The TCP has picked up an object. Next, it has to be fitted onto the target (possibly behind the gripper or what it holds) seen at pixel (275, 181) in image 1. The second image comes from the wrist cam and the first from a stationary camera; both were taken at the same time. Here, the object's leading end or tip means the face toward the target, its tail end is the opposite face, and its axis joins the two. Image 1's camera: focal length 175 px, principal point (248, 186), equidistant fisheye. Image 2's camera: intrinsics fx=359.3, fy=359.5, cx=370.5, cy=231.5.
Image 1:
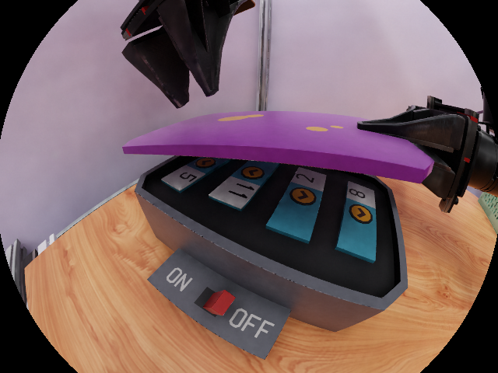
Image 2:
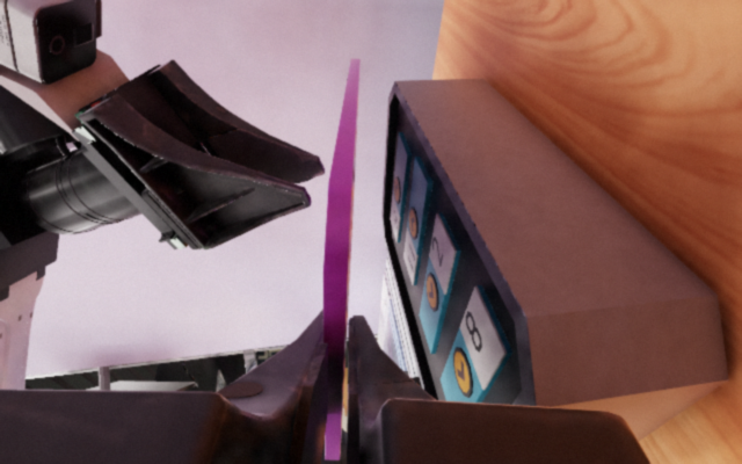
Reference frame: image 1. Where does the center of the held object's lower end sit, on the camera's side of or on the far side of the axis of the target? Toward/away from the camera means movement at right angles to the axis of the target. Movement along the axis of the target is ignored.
Far side
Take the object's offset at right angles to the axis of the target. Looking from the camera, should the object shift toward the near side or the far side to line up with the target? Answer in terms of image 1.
Near side
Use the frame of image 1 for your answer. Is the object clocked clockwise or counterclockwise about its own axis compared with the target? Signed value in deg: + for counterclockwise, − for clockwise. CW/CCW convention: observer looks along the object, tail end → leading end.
7
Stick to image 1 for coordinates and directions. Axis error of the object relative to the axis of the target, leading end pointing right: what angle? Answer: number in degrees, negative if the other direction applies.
7
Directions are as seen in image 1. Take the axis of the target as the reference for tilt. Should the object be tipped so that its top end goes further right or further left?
right
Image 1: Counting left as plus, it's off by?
13.0 mm
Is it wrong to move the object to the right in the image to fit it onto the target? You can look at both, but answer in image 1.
No
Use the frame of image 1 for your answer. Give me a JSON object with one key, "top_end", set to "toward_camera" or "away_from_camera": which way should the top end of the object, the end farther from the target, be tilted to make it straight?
{"top_end": "toward_camera"}
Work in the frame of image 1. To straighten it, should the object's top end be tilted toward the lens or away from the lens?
Toward the lens, 5 degrees.
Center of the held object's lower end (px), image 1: (263, 127)
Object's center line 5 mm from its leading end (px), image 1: (262, 120)
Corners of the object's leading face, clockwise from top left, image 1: (116, 154), (206, 118), (374, 125), (447, 190)
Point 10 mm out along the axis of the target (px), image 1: (277, 169)
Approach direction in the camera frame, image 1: [-0.03, 0.81, 0.59]
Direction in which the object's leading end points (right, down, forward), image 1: [0.07, 0.86, 0.50]
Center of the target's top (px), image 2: (416, 258)
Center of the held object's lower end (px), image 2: (352, 218)
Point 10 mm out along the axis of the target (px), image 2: (398, 259)
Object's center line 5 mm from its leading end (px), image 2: (343, 217)
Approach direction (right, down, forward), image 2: [0.99, -0.08, 0.13]
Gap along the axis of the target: 32.8 mm
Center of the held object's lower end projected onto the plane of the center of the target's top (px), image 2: (411, 213)
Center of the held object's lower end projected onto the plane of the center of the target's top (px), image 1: (260, 165)
